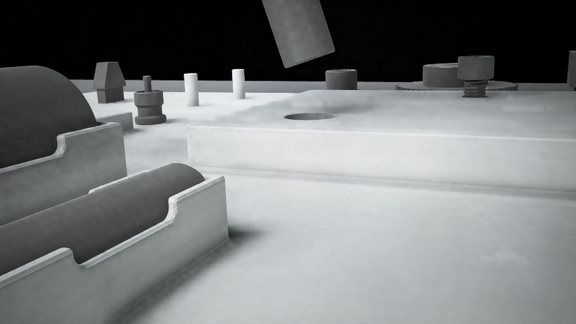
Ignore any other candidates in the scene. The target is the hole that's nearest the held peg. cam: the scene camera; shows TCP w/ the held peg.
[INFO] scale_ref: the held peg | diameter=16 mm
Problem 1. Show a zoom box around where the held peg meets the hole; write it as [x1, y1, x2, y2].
[240, 0, 410, 170]
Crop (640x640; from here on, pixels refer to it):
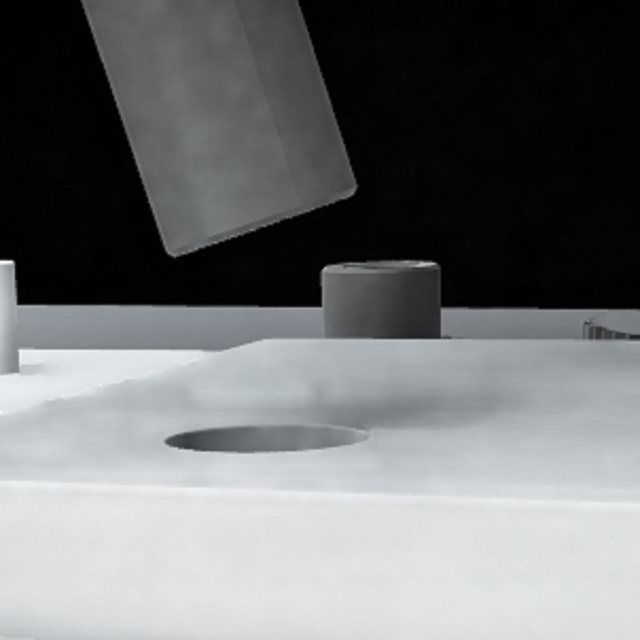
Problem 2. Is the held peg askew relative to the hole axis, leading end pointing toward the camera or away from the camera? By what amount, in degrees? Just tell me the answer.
toward, 3°
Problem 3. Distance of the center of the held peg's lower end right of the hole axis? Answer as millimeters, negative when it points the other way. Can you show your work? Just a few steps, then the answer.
Leading end at (263, 226), hole at (267, 436)
Gap along the axis ≈ 17.3 mm
Pushed straight in, it lands at (269, 441)
Its miss has a component of 1.4 px right
Scale that way ≈ 12.16 px/mm
Offset = 1.4 / 12.16 = 0.1 mm
Answer: 0.1
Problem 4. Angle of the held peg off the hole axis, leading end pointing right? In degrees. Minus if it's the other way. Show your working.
Leading end at (263, 226)
10 mm back along its center line: (223, 104)
If it were straight, that would be at (260, 97)
The difference has a component of 36.9 px left
At about 12.67 px/mm, that's 36.9 / 12.67 = 2.9 mm
Its top leans asin(2.9 / 10) = 17° that way, so its leading end points right
Answer: 17
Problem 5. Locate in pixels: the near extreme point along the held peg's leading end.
(262, 226)
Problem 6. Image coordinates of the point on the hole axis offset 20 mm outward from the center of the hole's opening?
(261, 191)
